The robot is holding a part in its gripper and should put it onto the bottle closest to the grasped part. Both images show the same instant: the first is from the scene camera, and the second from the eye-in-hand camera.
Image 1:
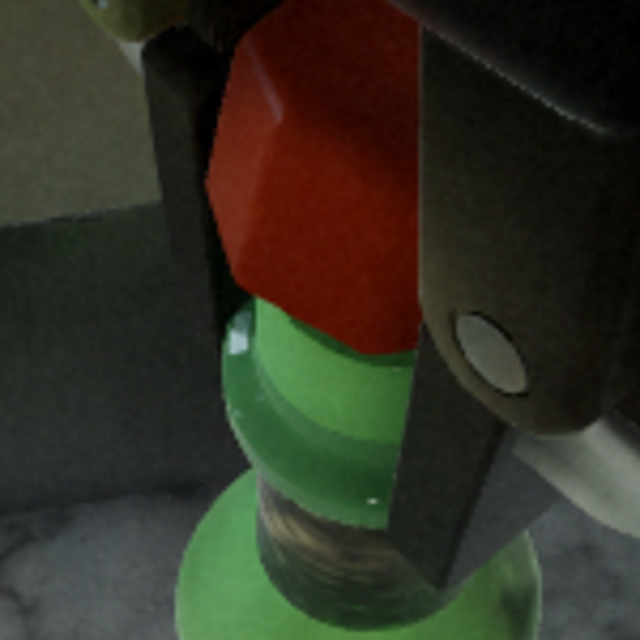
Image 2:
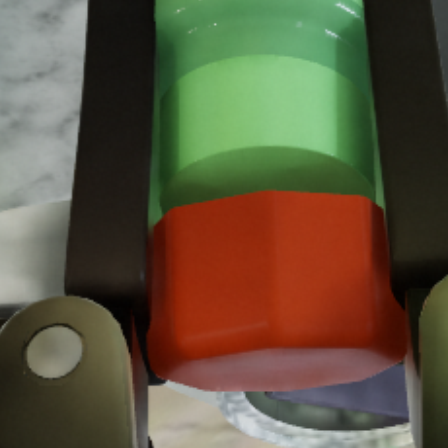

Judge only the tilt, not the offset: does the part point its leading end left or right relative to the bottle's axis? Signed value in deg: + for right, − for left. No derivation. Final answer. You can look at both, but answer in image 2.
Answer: -1.6

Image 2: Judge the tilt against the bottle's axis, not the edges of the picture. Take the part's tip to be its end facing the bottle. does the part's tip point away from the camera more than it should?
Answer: no

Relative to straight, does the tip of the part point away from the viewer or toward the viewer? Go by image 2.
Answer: toward

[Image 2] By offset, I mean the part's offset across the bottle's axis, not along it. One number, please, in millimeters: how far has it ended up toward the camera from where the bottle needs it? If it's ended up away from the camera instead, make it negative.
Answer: +2.4 mm

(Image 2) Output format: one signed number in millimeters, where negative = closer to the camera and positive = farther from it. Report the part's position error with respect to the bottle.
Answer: -2.4
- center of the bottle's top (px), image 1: [408, 237]
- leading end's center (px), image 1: [380, 220]
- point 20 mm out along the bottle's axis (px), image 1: [427, 43]
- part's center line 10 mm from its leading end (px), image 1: [416, 108]
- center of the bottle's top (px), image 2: [267, 208]
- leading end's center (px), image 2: [272, 227]
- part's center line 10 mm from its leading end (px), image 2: [277, 332]
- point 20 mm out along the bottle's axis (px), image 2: [271, 400]
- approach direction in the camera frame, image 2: [-0.04, -0.72, 0.69]
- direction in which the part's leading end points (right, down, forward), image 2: [-0.07, -0.88, 0.47]
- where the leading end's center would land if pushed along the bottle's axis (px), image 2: [271, 195]
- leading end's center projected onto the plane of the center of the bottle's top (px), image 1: [377, 250]

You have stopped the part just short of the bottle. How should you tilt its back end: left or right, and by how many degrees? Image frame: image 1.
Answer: Left, 10.2°
